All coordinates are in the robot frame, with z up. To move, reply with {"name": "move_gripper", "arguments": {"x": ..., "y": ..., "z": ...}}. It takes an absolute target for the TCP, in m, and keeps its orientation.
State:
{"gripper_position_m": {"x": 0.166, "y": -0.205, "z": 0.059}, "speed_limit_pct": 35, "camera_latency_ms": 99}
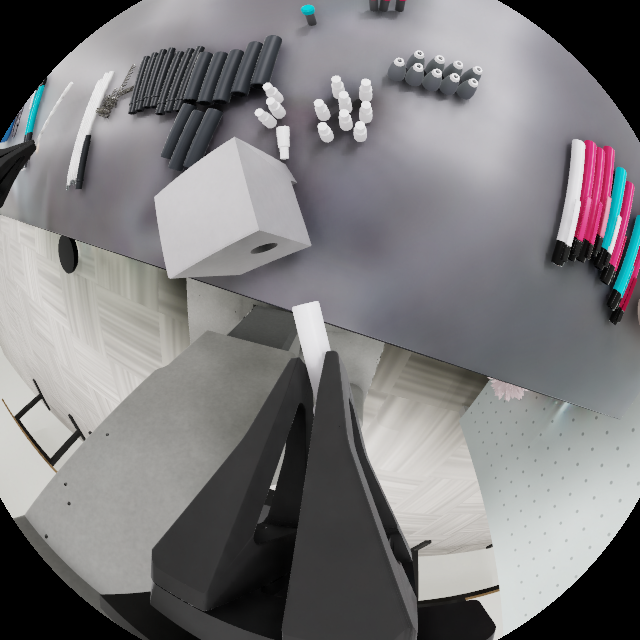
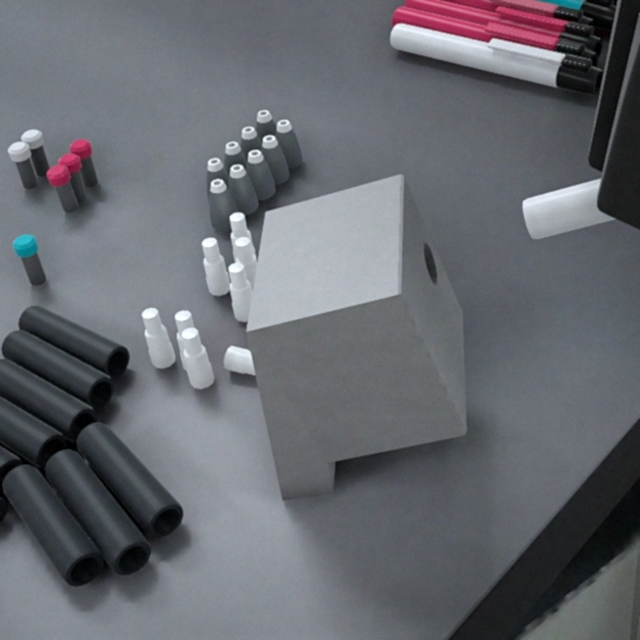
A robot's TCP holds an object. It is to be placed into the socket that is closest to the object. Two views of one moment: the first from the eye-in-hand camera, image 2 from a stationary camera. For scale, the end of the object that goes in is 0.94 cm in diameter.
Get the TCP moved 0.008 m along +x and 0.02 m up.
{"name": "move_gripper", "arguments": {"x": 0.174, "y": -0.205, "z": 0.079}}
